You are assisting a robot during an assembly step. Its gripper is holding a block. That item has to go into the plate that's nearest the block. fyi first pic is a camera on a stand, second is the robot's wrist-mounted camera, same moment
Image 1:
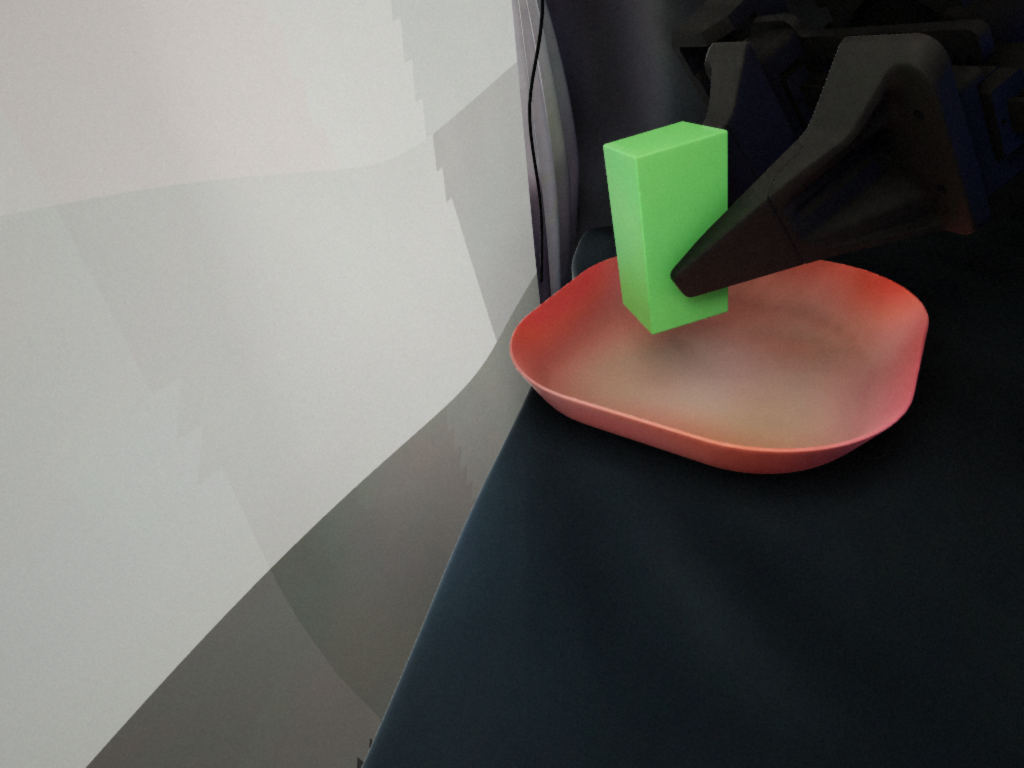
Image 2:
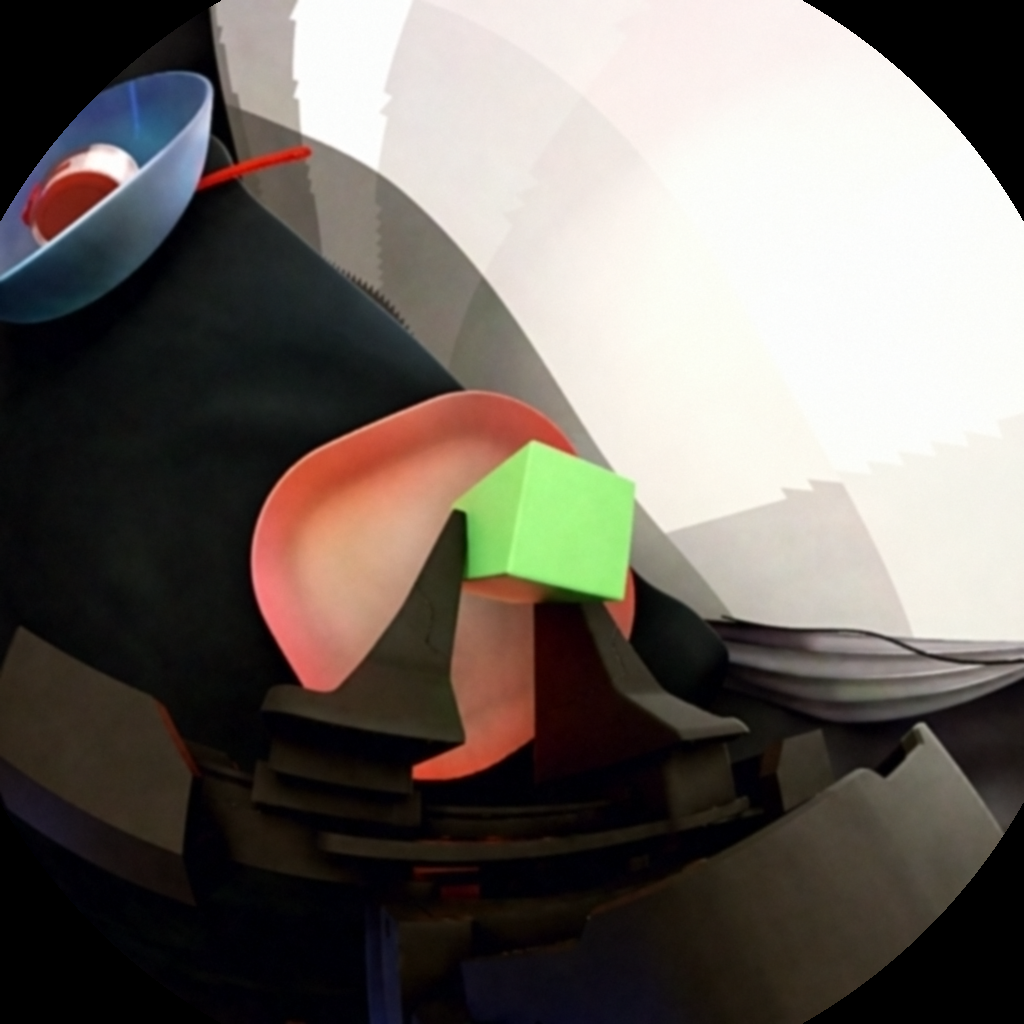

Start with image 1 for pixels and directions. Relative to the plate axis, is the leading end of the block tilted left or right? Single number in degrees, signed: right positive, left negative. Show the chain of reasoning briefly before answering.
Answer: Leading end at [672, 308]
50 mm back along its center line: [663, 170]
If it were straight, that would be at [678, 167]
The difference has a component of 15.4 px left
At about 3.27 px/mm, that's 15.4 / 3.27 = 4.7 mm
Its tail end leans asin(4.7 / 50) = 5° that way, so its leading end points right
Final answer: 5

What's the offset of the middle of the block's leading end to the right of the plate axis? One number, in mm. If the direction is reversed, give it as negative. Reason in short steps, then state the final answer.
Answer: Leading end at [672, 308], plate at [705, 317]
Gap along the axis ≈ 6.3 mm
Pushed straight in, it lands at [672, 322]
Its miss has a component of 33.2 px left
Scale that way ≈ 2.78 px/mm
Offset = 33.2 / 2.78 = 11.9 mm
Final answer: -11.9

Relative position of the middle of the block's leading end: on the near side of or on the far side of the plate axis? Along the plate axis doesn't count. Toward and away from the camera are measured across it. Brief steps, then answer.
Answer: Image 1: leading end at [672, 308], plate at [705, 317]
Image 2: leading end at [482, 553], plate at [464, 588]
Let g be the gap along the axis, d the offset away from image 1's camera, and s the offset to the right in image 1
s ≈ -11.9 mm
In image 1 it looks 3.2 mm out along the axis: 0.88 g + 0.47 d + 0.02 s = 3.2
In image 2 it looks 3.4 mm out along the axis: 0.26 g + 0.84 d - 0.47 s = 3.4
Solving: g = 6.4 mm, d = -4.6 mm
Final answer: near side
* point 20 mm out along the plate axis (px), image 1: [709, 268]
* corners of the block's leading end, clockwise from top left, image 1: [622, 304], [690, 283], [729, 312], [652, 335]
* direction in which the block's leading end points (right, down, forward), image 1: [0.23, 0.81, 0.55]
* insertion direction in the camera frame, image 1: [0.14, 0.81, 0.56]
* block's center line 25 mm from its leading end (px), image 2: [512, 544]
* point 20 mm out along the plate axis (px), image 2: [481, 591]
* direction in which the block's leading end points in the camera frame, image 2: [-0.41, 0.20, 0.89]
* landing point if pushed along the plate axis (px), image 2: [477, 554]
